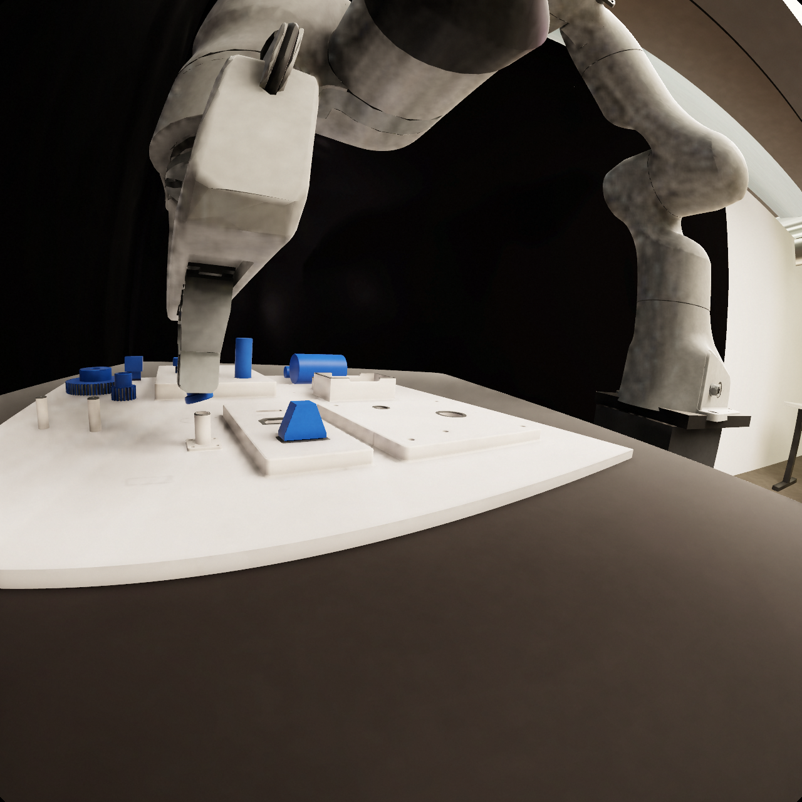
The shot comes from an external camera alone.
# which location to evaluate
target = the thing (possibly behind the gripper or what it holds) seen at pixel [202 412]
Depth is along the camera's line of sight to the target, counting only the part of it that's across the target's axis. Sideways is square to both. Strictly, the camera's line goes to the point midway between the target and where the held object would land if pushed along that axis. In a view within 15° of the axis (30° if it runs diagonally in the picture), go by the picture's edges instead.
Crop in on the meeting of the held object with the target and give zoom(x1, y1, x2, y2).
zoom(160, 360, 260, 460)
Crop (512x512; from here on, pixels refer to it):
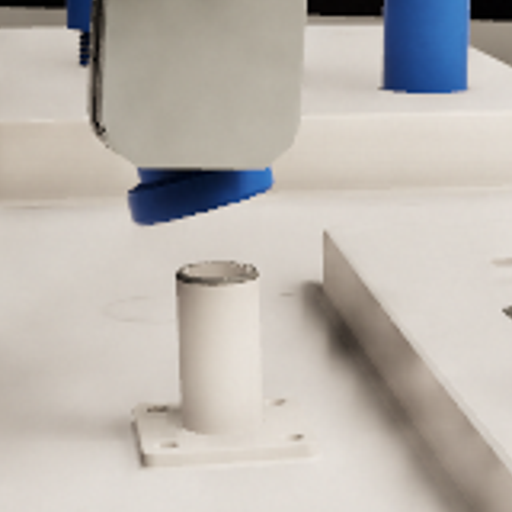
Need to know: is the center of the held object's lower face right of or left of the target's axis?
Left
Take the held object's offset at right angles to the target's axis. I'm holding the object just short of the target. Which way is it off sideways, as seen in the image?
Left.
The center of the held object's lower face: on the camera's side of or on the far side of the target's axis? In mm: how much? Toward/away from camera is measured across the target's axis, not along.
1 mm to the camera's side
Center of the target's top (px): (216, 270)
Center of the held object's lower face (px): (204, 206)
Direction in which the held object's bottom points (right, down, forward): [0.19, 0.96, 0.20]
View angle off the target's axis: 78°
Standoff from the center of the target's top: 6 mm
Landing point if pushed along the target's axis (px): (205, 272)
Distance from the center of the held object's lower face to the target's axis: 2 mm
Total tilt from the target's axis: 15°
